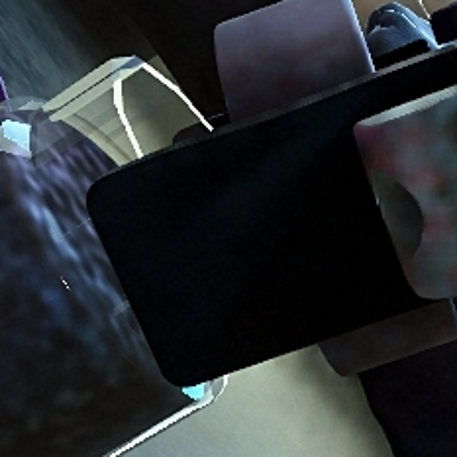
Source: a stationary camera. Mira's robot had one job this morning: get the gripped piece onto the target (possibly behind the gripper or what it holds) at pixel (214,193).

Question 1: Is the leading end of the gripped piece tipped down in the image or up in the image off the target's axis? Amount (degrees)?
13° up

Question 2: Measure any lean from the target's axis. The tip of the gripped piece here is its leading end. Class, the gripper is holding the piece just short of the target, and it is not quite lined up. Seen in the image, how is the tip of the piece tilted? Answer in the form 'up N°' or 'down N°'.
up 13°

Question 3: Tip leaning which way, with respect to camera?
Toward the camera.

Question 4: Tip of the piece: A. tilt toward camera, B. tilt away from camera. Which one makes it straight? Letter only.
B

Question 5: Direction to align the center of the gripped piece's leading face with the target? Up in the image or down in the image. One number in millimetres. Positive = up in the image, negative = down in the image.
+5

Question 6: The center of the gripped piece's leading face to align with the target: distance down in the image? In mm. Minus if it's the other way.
-5

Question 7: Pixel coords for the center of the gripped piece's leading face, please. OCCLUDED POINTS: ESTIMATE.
[284, 205]

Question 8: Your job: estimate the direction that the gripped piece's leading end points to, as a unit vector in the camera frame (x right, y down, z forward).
[-0.95, 0.32, 0.05]

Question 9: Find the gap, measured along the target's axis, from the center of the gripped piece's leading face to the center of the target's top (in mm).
6

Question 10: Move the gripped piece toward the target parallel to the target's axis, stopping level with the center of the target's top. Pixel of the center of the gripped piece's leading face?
[240, 232]
